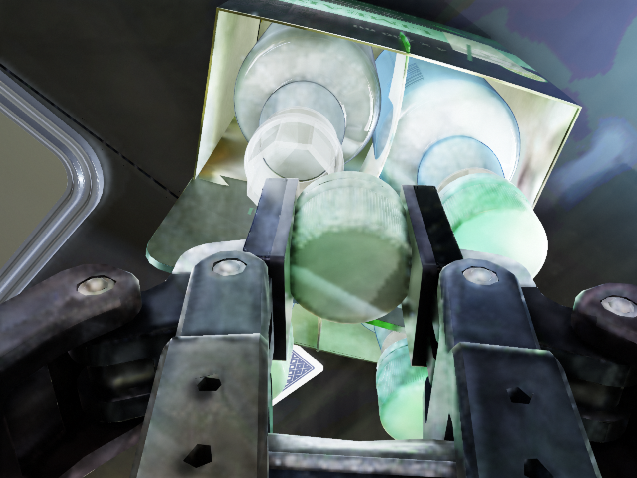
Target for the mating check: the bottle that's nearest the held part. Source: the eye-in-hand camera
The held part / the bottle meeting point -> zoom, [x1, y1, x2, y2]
[150, 60, 510, 420]
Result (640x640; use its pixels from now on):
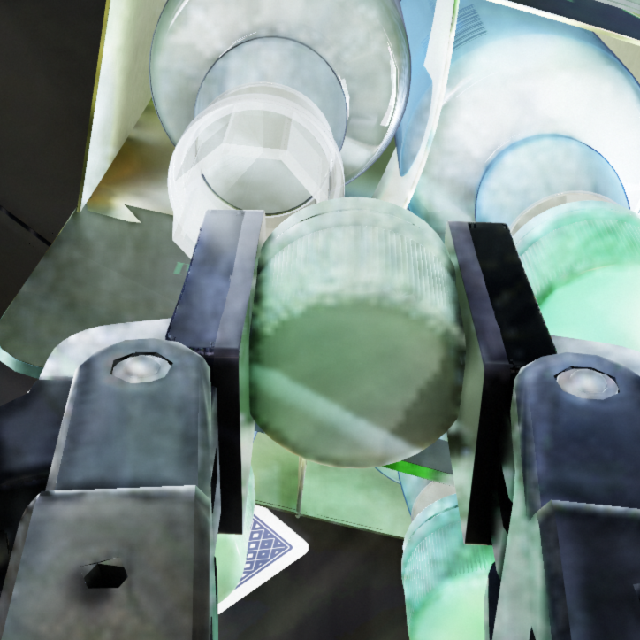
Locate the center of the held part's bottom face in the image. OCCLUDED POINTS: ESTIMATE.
[352, 286]
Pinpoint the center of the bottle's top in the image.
[249, 219]
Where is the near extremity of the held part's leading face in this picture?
[364, 196]
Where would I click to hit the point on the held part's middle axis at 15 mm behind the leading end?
[354, 358]
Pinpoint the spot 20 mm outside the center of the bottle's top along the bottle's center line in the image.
[233, 291]
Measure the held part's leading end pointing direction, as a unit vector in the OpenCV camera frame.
[0.03, -0.56, 0.83]
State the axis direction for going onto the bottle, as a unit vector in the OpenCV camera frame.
[0.04, -0.48, 0.88]
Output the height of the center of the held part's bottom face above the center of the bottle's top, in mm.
7
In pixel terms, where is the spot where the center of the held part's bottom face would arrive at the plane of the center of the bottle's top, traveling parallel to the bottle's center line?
[352, 262]
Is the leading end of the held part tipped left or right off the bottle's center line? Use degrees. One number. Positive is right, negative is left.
-1
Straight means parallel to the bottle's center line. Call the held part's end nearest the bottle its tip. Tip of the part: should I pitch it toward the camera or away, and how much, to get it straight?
Away, 5°
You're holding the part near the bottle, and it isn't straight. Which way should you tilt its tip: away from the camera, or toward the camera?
away
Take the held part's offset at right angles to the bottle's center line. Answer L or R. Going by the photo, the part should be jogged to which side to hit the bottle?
L
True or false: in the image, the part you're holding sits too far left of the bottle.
False
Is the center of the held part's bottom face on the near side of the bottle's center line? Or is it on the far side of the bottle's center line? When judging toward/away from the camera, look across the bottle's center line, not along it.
far side
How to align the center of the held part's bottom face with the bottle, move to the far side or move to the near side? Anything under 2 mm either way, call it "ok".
near side
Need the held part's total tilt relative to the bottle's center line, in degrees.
5
